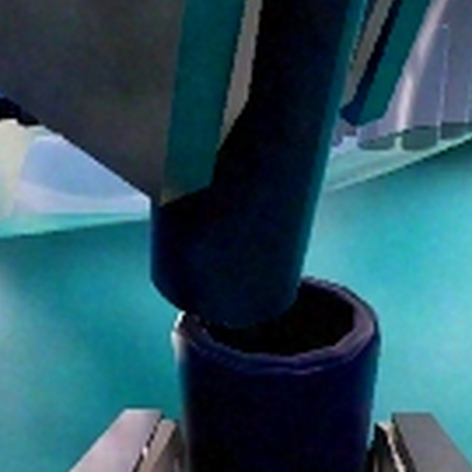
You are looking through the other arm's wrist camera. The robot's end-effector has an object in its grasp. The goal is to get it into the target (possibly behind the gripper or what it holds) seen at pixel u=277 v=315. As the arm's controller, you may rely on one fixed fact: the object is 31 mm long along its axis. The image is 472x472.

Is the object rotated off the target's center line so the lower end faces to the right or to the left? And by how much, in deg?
10° left

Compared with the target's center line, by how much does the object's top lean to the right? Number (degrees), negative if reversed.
+10

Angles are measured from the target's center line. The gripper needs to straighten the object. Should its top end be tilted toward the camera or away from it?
away

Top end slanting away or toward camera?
toward

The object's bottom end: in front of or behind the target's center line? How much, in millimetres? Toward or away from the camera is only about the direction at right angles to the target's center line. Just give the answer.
0.9 mm in front
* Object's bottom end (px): [223, 283]
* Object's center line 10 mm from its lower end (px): [239, 154]
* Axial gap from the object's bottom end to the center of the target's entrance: 3.3 mm
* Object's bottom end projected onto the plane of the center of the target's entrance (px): [226, 320]
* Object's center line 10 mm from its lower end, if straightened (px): [216, 146]
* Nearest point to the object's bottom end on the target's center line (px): [278, 278]
